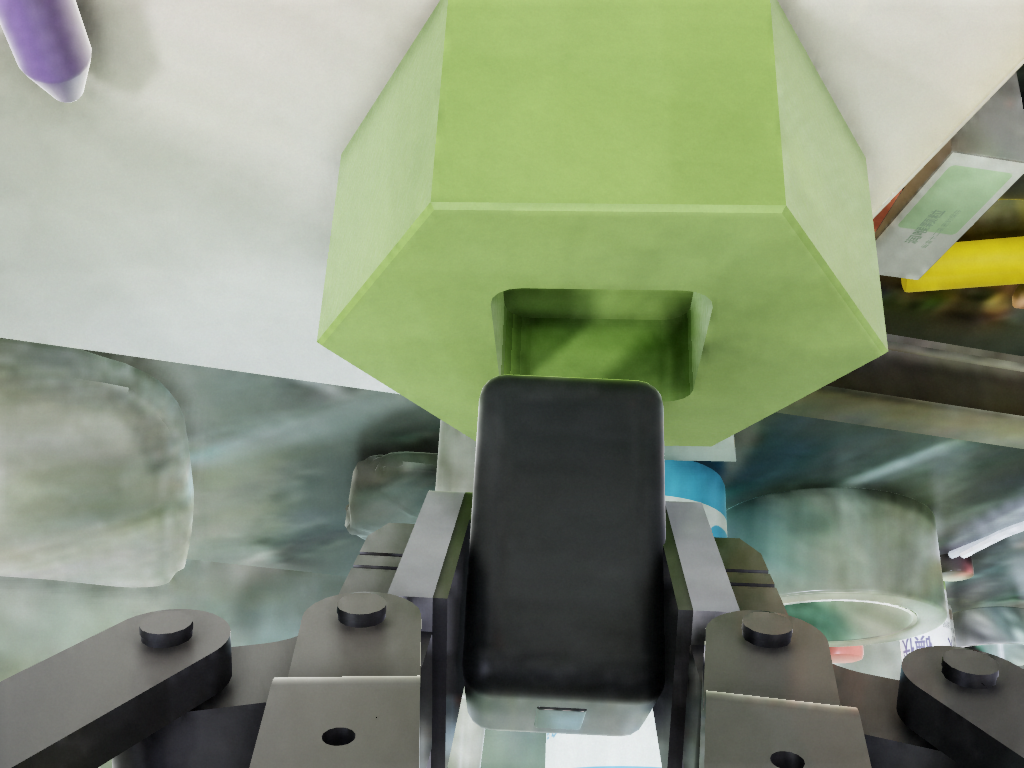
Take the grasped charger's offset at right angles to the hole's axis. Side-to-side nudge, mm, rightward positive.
4 mm
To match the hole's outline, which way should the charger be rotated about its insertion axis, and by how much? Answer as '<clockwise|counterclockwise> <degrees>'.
counterclockwise 2.9
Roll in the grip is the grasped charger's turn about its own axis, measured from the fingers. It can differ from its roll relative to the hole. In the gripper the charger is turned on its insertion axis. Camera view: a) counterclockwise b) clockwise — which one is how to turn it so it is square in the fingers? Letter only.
a
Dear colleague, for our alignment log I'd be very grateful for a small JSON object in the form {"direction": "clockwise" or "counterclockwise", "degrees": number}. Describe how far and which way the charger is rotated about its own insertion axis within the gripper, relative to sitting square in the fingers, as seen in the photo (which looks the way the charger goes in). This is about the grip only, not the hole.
{"direction": "clockwise", "degrees": 1.8}
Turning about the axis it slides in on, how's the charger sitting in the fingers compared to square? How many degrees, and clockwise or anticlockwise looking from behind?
1.8 degrees clockwise
